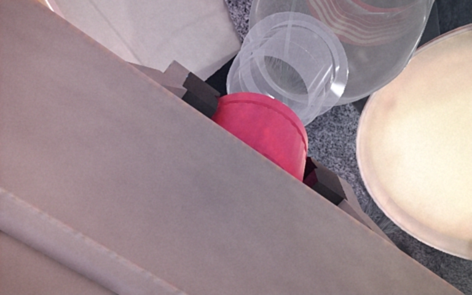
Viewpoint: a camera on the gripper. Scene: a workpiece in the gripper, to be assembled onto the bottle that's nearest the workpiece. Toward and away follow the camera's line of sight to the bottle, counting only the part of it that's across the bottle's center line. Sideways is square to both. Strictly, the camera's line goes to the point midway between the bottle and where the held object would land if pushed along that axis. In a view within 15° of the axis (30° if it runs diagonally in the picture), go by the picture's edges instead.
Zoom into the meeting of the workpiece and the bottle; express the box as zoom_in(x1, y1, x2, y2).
zoom_in(150, 0, 390, 240)
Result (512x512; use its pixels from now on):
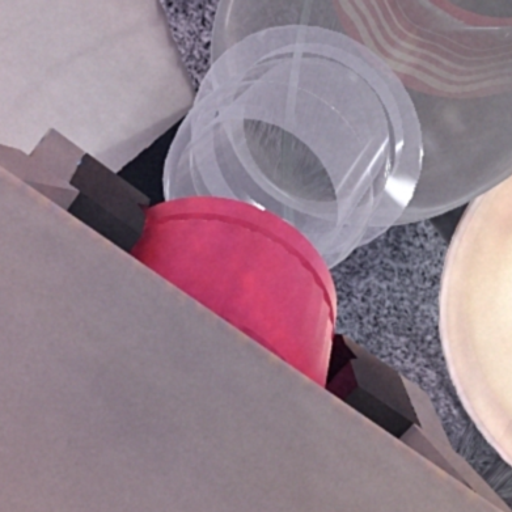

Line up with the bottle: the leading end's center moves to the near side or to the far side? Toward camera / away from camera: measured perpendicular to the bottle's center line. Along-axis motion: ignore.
near side

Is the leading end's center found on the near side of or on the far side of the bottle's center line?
far side

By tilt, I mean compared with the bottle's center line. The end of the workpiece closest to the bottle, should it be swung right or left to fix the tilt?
It should be swung right.

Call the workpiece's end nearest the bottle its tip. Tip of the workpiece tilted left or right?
Left
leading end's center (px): (215, 301)
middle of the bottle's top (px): (253, 201)
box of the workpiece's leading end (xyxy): [100, 196, 336, 390]
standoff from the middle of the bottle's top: 4.4 mm
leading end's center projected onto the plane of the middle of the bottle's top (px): (228, 284)
